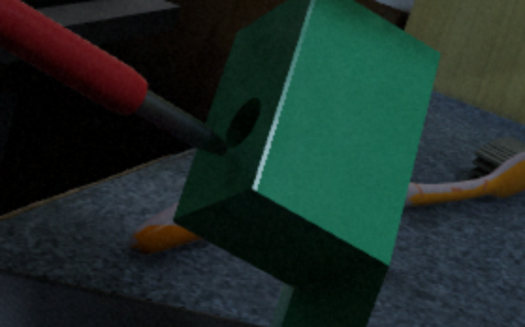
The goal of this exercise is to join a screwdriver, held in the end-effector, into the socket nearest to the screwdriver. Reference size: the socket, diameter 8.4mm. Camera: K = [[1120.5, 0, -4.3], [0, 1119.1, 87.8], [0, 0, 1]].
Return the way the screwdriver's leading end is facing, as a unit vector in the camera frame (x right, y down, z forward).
[0.82, 0.46, 0.35]

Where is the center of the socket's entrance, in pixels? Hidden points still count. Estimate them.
[242, 122]

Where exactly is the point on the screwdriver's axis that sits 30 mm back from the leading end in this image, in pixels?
[57, 51]

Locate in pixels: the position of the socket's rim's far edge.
[233, 117]

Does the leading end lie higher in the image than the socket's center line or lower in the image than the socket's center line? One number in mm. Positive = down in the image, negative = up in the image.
4.8

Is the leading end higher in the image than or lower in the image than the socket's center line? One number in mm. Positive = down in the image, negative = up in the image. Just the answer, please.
4.8

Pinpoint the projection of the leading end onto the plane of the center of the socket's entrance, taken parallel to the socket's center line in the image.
[230, 153]

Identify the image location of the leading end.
[223, 149]

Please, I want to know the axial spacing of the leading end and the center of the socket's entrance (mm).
1.1 mm

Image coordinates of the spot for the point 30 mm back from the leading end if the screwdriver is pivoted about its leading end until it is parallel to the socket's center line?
[45, 49]

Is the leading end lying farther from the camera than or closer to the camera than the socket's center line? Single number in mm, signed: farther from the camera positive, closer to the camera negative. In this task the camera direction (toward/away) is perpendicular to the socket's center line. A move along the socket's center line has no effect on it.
-1.7

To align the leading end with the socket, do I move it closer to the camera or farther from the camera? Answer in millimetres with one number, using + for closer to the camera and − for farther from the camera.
-1.7

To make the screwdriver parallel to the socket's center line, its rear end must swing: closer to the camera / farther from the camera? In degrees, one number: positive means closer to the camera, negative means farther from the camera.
-10

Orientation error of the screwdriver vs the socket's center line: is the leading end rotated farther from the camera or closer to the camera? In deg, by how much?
farther, 10°

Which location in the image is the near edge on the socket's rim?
[253, 128]

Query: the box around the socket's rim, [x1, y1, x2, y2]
[225, 97, 260, 148]
